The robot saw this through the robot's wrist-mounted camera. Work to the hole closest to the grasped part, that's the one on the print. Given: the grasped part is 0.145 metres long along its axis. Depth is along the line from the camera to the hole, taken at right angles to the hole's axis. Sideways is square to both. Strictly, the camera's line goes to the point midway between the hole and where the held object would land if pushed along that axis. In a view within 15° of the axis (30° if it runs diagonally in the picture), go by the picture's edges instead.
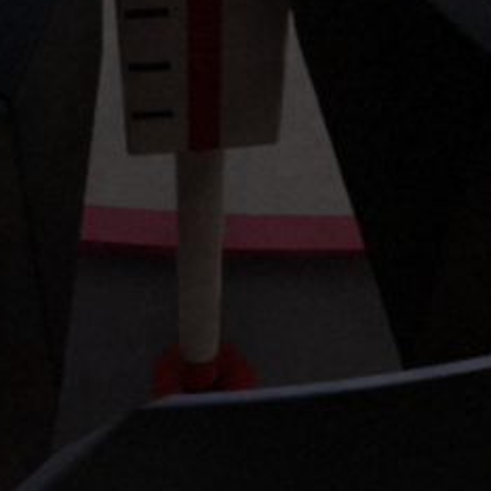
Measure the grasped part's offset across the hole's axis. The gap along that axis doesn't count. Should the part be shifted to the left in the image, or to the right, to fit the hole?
It should be shifted to the right.
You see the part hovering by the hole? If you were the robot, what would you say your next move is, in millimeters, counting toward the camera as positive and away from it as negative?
-4.3 mm
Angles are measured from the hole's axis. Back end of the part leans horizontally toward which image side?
Left
